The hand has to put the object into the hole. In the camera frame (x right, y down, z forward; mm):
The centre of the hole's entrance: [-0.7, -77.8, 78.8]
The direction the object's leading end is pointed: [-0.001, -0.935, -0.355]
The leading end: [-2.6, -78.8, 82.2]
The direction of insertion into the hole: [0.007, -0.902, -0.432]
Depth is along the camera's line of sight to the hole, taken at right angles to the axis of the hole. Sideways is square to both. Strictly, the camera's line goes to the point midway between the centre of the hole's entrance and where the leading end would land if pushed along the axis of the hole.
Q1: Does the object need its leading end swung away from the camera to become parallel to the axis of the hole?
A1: no
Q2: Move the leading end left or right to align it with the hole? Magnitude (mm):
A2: right, 1.8 mm
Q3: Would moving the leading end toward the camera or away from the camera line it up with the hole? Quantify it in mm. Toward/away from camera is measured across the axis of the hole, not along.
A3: toward, 3.6 mm
